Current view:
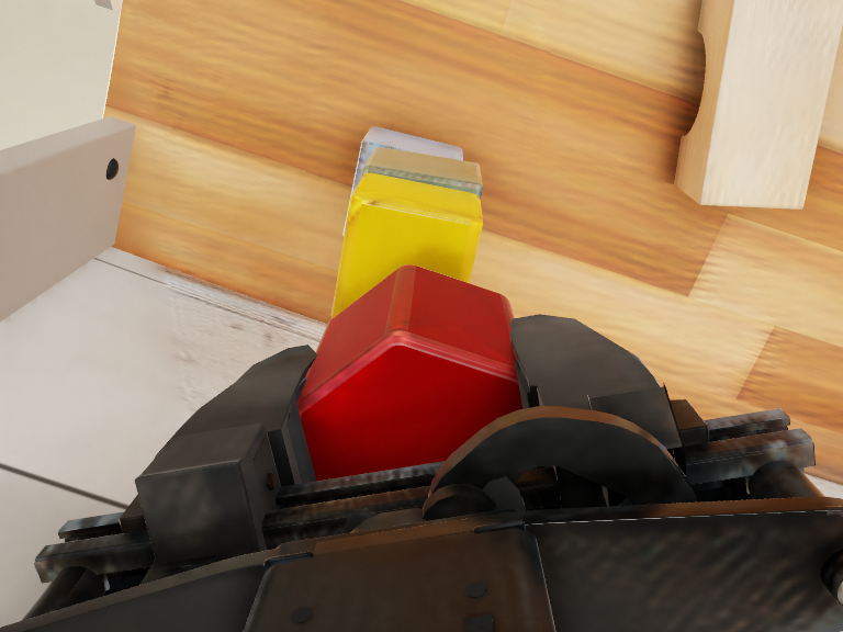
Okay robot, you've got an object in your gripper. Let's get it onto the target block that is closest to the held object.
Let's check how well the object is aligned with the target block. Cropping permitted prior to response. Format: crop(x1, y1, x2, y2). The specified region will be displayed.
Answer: crop(260, 100, 680, 520)
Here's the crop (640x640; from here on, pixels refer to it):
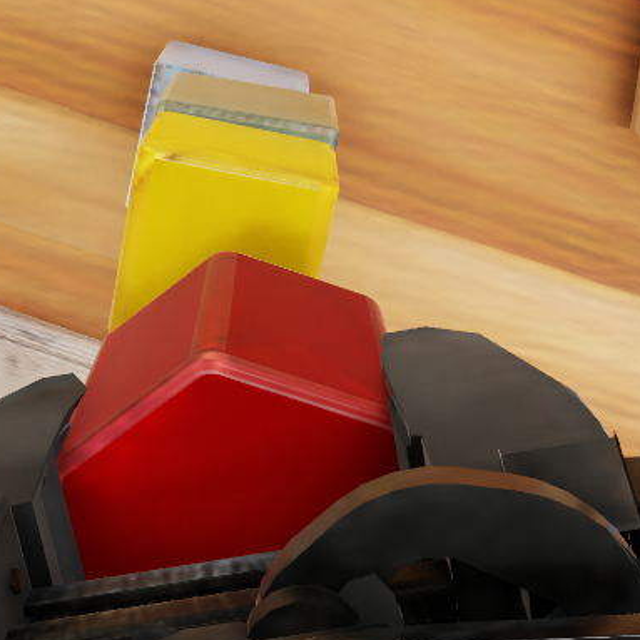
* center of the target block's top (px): (219, 265)
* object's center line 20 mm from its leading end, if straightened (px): (245, 467)
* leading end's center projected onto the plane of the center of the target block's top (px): (256, 349)
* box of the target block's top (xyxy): [106, 145, 338, 377]
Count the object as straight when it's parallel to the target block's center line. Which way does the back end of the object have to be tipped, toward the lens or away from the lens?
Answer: Away from the lens
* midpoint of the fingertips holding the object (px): (249, 449)
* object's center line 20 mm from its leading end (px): (248, 461)
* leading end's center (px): (251, 398)
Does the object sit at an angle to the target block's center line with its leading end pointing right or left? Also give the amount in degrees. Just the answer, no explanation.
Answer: 1° left
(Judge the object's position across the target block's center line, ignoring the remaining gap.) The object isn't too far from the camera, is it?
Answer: Yes, it is.
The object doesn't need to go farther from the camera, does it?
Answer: No, it doesn't.
